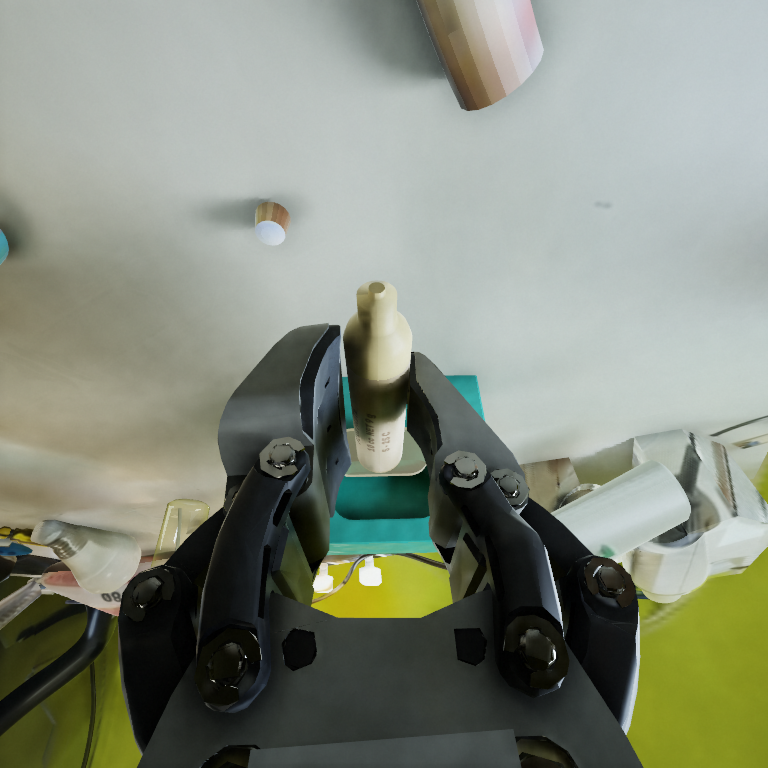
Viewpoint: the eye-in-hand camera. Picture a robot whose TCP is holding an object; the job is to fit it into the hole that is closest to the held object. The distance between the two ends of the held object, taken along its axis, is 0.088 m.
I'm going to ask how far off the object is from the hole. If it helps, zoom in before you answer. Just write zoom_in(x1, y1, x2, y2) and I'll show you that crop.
zoom_in(210, 190, 610, 590)
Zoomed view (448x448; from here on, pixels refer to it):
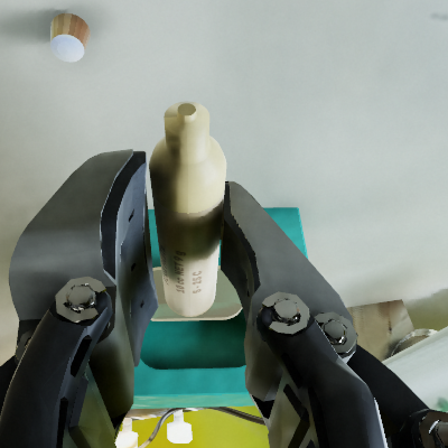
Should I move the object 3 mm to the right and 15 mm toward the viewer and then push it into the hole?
Yes. It's already straight, so go ahead.
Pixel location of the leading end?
(190, 294)
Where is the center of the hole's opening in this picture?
(197, 334)
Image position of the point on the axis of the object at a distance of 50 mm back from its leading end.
(188, 215)
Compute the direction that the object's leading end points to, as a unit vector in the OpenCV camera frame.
[0.00, 0.57, 0.82]
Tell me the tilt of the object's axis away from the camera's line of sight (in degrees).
25°
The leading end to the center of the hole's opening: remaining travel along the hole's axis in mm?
1 mm
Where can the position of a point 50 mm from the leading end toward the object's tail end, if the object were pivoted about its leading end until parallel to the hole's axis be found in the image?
(188, 216)
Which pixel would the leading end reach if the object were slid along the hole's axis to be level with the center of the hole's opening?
(190, 295)
